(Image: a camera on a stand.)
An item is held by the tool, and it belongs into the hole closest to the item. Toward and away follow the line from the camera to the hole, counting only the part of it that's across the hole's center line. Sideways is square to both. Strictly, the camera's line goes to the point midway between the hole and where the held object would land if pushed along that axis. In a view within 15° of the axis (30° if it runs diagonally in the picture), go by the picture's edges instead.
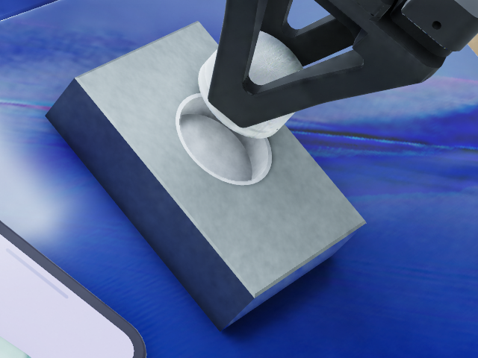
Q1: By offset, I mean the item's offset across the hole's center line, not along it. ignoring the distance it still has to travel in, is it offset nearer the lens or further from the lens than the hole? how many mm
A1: further from the lens, 14.0 mm
